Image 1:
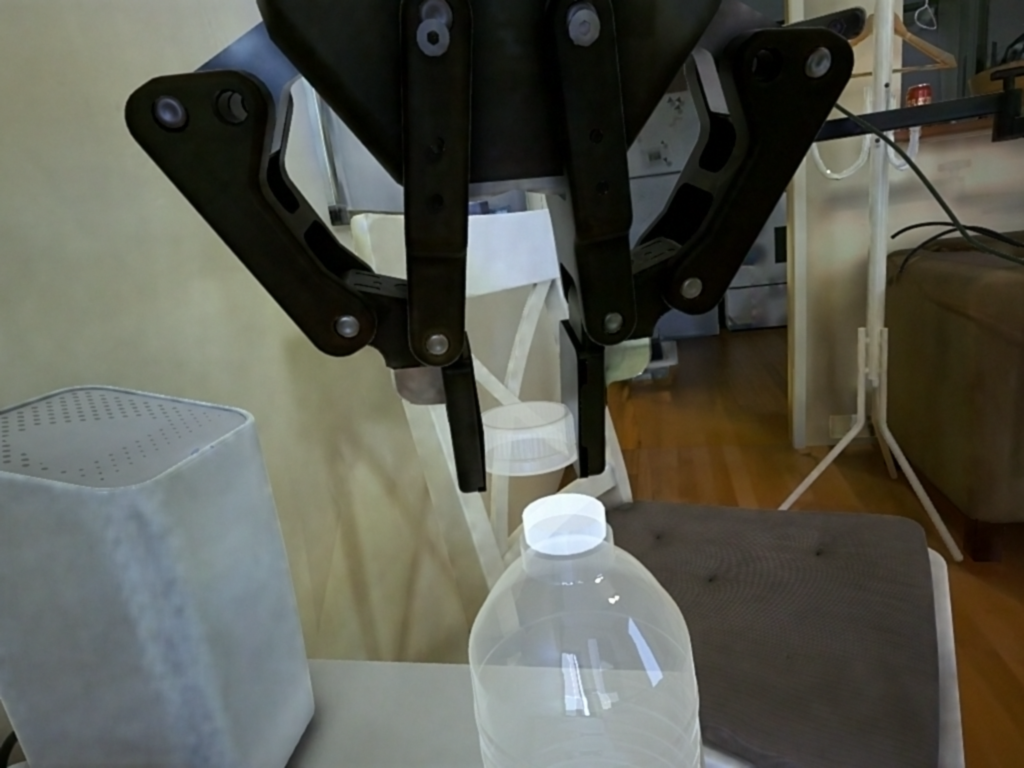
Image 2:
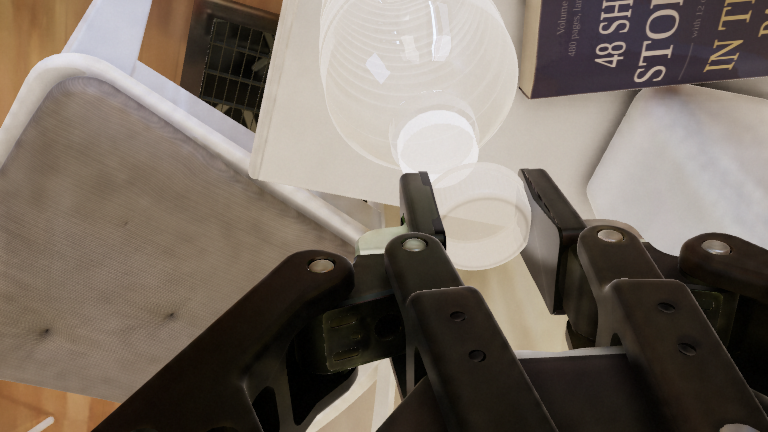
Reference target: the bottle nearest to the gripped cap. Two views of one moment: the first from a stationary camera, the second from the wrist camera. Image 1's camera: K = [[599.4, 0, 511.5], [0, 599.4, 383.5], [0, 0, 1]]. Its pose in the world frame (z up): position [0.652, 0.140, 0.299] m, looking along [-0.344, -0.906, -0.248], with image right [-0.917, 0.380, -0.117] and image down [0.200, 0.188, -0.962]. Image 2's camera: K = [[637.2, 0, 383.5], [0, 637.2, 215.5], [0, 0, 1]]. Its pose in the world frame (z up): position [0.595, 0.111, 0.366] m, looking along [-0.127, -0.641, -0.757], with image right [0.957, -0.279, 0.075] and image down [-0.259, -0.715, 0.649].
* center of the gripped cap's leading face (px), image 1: [528, 455]
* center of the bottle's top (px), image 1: [563, 511]
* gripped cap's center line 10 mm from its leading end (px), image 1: [524, 419]
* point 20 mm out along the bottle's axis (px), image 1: [555, 440]
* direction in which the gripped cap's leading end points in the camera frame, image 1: [0.10, 0.96, 0.24]
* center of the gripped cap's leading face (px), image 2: [473, 205]
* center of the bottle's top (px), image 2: [439, 157]
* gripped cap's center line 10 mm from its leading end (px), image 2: [480, 230]
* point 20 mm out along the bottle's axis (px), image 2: [450, 203]
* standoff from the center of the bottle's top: 15.3 mm
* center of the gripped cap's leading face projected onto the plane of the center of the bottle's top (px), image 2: [463, 170]
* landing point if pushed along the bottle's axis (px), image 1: [534, 507]
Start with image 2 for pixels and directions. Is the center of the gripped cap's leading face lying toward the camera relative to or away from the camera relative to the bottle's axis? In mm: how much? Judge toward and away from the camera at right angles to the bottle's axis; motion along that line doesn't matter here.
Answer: away, 6.5 mm
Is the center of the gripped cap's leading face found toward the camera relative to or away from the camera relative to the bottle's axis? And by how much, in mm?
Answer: away, 6.5 mm
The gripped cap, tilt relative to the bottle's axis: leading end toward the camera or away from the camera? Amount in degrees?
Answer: 0°
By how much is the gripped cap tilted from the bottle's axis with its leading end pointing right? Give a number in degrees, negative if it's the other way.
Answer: 1
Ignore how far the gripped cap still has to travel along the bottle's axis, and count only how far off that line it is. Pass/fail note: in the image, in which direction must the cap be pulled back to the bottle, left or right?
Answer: Left
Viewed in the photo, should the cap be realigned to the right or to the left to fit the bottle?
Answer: Left
